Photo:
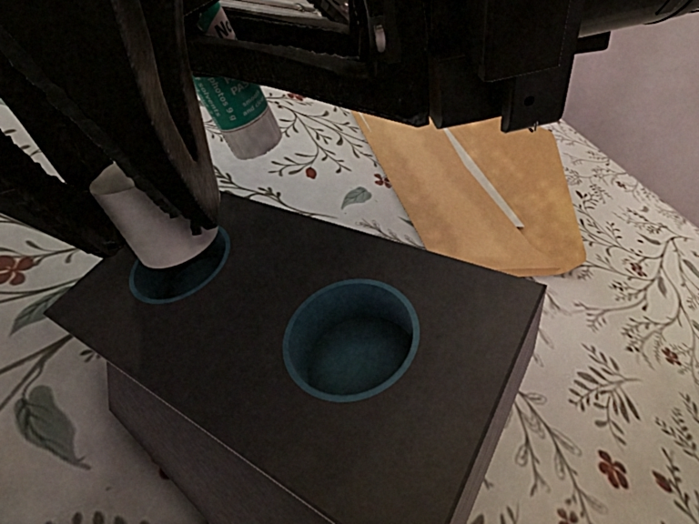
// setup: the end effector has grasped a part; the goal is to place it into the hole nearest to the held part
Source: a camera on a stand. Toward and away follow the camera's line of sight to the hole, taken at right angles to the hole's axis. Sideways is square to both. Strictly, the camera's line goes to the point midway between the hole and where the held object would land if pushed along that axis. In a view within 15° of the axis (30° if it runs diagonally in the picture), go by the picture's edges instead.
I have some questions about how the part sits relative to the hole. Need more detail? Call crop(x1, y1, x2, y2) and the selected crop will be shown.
crop(80, 190, 240, 350)
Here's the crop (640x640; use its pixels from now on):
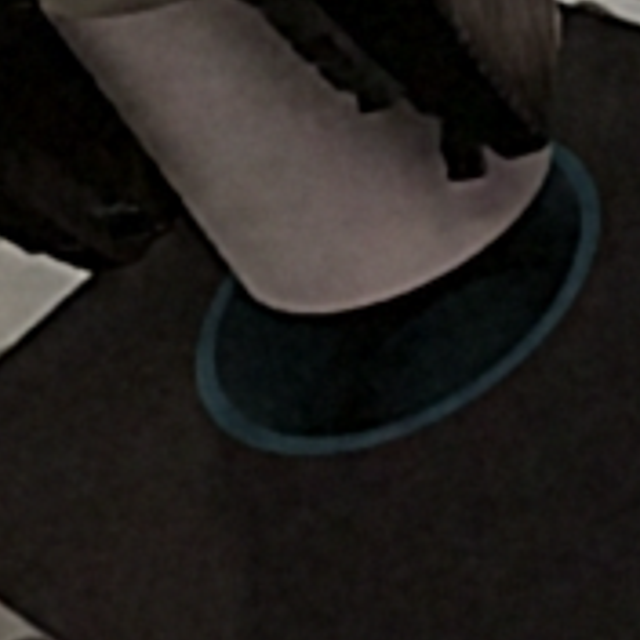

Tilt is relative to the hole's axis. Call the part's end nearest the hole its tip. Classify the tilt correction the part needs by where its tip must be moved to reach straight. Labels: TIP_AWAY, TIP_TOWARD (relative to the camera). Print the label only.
TIP_AWAY
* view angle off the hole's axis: 53°
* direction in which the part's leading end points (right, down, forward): [0.23, 0.73, 0.64]

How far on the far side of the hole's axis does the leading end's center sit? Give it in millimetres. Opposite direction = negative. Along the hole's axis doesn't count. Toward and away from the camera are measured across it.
4

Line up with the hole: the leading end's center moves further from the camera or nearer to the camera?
nearer

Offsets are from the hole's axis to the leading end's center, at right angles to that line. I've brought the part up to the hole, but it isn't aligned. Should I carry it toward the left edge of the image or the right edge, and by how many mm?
The left edge, 3 mm
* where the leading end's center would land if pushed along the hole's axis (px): (414, 224)

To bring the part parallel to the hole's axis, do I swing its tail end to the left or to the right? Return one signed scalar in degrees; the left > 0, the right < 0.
4

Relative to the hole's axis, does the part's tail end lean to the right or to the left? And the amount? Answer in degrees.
4° right
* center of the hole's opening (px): (398, 278)
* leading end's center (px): (398, 204)
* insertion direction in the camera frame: [0.22, 0.64, 0.73]
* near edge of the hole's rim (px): (475, 380)
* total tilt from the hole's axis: 8°
